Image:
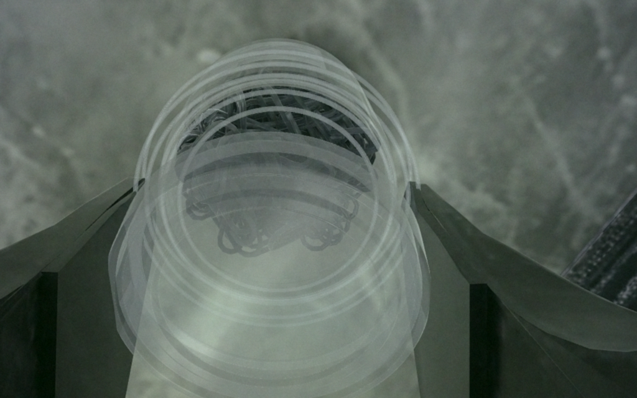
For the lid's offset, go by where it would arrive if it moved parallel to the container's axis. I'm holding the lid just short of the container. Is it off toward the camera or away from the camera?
It's off away from the camera.
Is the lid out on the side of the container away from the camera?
Yes
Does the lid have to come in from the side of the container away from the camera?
Yes
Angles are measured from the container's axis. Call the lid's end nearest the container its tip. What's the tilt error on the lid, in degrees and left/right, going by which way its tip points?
3° right
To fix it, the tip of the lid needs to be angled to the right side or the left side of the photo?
It needs to be angled to the left side.
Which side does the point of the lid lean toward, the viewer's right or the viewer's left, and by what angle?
The viewer's right, 3°
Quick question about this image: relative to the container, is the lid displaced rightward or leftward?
It's displaced leftward.
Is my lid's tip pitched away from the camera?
No.
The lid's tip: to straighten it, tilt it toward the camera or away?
Away, by 10°.
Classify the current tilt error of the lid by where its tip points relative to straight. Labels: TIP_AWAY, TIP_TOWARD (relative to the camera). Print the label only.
TIP_TOWARD
